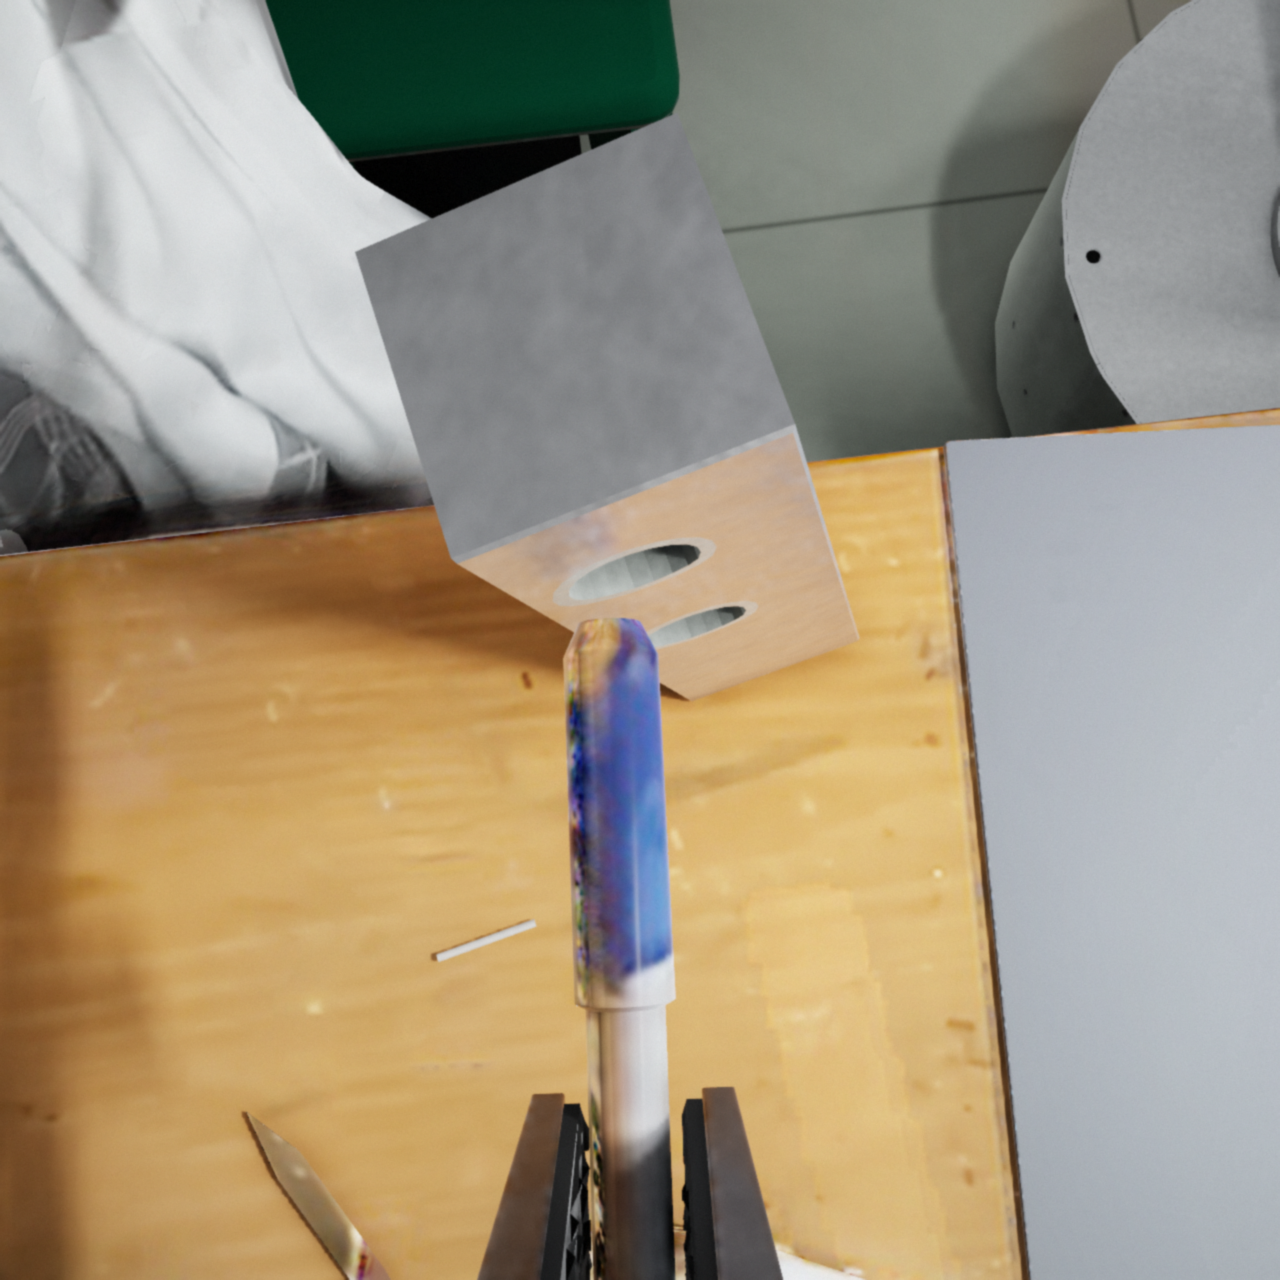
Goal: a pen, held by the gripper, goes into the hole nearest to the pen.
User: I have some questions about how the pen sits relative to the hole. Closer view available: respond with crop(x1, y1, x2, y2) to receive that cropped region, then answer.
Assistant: crop(330, 420, 910, 1000)
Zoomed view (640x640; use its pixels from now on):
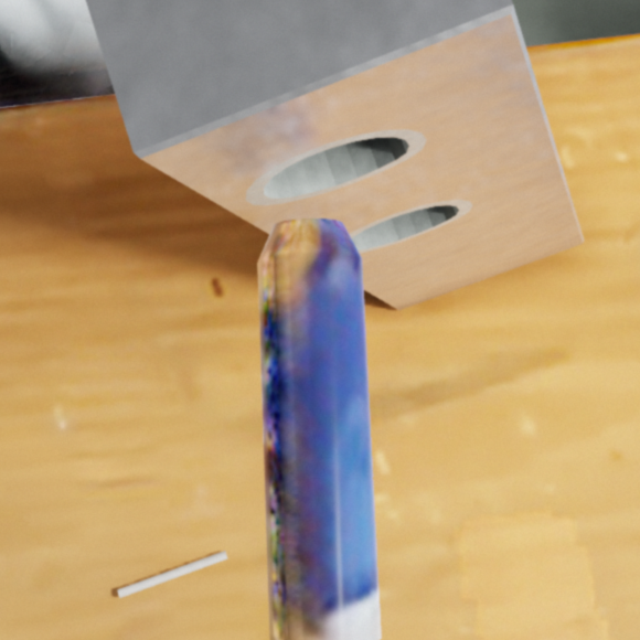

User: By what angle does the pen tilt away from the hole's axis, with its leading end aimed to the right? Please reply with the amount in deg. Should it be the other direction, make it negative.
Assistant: +16

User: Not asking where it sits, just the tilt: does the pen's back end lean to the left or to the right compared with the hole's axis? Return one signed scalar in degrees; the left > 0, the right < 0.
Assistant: +16

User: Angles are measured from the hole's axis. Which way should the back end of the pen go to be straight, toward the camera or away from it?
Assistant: Toward the camera, by 4°.

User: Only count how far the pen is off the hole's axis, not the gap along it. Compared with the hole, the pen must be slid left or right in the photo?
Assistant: Right

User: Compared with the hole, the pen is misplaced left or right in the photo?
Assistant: Left

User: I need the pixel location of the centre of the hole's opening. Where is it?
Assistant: [337, 168]

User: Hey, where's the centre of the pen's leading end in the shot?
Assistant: [308, 223]

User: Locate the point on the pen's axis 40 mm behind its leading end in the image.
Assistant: [321, 580]

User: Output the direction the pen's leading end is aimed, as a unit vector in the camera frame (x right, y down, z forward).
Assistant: [-0.04, -0.99, 0.12]

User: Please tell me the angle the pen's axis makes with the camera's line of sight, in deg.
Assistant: 82°

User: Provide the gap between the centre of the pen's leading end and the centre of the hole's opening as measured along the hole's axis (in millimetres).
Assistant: 5.1 mm

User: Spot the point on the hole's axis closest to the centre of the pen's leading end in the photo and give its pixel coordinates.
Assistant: [351, 209]

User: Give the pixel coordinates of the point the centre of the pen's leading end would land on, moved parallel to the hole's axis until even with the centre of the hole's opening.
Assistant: [295, 182]

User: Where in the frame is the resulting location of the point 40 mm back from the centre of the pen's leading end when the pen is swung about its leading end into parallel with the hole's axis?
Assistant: [423, 563]

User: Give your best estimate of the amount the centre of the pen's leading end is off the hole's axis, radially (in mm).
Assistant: 5.1 mm
